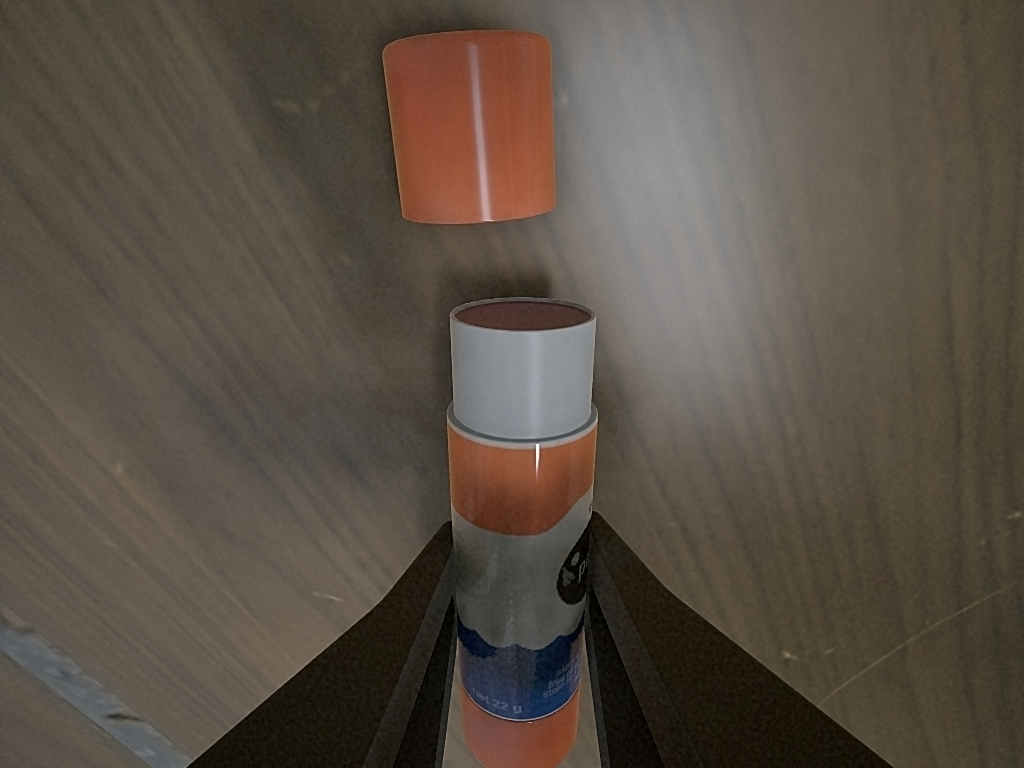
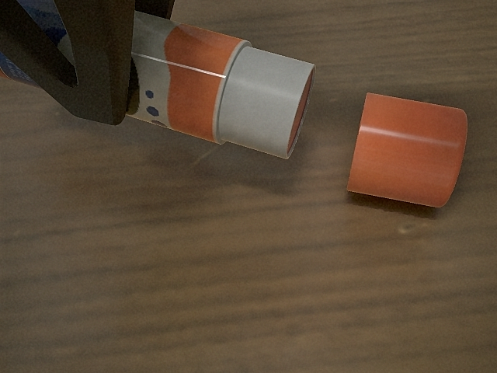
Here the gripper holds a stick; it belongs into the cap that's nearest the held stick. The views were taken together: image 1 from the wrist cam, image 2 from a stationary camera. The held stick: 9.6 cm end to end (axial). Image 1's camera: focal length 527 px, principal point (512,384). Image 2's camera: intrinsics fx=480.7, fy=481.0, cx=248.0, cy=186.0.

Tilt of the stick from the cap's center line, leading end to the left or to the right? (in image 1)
right

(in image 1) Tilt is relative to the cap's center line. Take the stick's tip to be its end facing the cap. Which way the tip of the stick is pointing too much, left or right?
It points too much to the right.

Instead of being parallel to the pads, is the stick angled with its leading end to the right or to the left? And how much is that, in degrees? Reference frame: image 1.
0.2° left

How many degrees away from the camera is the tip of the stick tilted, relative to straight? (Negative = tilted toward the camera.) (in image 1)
5.5°

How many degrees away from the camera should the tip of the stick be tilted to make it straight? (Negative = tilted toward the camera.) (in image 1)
-5.5°

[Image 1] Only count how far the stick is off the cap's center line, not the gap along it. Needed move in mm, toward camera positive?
-15 mm

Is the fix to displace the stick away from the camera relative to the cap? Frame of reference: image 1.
Yes

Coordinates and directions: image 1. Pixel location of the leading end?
(522,311)

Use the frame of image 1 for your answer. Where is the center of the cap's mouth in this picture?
(479,210)

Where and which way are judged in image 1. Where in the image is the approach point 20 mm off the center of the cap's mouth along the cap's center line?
(487,316)

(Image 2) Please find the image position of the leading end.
(301,113)

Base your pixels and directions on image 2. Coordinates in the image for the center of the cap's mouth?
(356,142)

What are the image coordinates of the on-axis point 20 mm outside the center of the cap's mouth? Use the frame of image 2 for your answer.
(286,129)

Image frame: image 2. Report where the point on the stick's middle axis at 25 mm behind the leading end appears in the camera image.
(208,86)

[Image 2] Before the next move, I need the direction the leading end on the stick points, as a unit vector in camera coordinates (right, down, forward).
[0.94, 0.30, -0.16]

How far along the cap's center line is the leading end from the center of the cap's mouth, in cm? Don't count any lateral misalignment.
1.5 cm

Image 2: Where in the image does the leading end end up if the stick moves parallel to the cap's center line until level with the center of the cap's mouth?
(360,123)

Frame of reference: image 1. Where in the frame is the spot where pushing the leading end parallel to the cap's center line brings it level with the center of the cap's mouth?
(518,221)

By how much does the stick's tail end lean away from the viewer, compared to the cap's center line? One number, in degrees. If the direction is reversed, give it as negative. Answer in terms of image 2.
-2.0

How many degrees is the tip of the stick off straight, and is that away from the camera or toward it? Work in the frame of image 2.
2.0°, away from the camera

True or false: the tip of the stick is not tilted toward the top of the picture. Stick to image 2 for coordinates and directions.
True

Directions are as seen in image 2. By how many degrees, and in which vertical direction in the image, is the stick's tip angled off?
6.1° down
